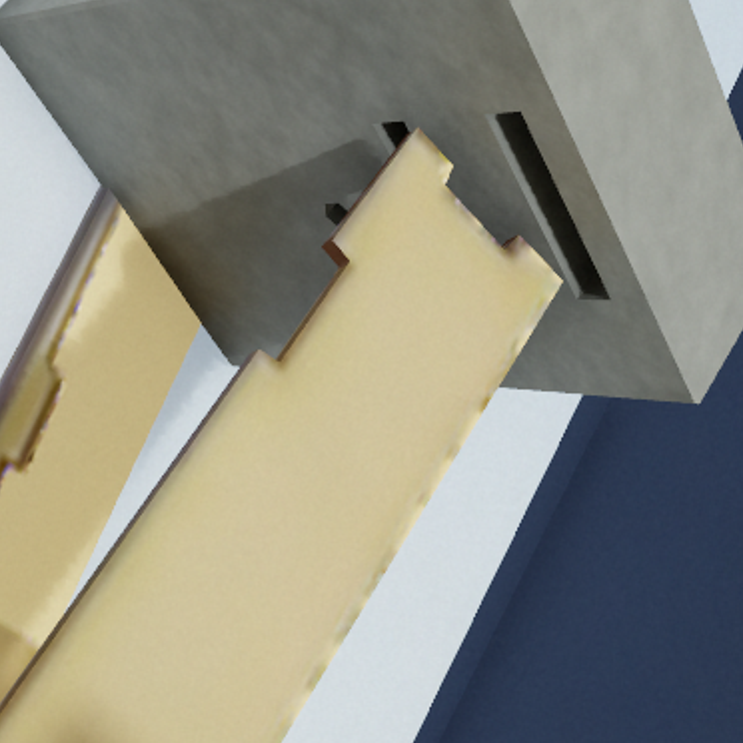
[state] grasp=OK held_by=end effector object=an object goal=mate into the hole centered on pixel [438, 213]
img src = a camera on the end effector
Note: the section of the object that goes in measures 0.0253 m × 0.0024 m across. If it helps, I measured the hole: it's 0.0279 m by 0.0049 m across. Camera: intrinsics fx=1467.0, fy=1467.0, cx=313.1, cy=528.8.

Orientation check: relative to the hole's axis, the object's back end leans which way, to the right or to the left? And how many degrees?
Right, 1°
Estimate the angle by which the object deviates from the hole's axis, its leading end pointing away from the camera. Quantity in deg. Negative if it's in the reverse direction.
1
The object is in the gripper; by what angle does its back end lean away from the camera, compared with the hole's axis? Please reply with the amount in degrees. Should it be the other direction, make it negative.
-1
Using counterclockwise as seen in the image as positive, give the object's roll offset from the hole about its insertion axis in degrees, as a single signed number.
22
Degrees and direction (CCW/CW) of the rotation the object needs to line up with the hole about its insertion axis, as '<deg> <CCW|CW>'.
22 CW
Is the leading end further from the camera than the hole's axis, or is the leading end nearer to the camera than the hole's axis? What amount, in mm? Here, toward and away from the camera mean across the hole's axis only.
Nearer, 12 mm
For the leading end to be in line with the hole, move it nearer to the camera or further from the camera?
Further
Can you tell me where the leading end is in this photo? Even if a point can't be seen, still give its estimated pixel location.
[486, 207]
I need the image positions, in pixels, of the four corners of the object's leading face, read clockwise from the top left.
[406, 134], [417, 126], [564, 278], [551, 284]
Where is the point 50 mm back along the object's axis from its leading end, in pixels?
[261, 542]
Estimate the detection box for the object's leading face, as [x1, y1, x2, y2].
[406, 126, 564, 284]
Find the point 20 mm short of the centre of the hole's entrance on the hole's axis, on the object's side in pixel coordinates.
[355, 328]
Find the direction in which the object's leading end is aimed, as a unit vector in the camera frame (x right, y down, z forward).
[0.50, -0.77, 0.40]
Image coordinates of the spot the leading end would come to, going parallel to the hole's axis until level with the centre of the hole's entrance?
[501, 186]
